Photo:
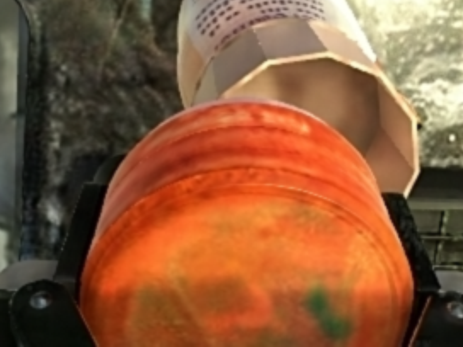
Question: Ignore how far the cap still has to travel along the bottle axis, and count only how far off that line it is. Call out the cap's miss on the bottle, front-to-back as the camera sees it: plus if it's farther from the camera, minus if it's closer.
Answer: +1.0 mm

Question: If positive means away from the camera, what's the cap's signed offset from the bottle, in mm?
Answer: +1.0 mm

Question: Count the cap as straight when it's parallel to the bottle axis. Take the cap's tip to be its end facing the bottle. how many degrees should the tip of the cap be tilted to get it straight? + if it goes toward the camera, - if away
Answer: -6.6°

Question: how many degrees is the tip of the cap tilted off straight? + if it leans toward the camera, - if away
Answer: +6.6°

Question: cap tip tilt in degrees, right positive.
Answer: 5.6

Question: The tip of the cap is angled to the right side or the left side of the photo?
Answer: It is angled to the right side.

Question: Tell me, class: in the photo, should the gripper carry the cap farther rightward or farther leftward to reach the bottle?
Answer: It should carry it farther rightward.

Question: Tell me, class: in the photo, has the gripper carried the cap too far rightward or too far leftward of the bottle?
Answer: It has carried it too far leftward.

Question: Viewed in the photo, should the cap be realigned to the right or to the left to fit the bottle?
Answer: Right
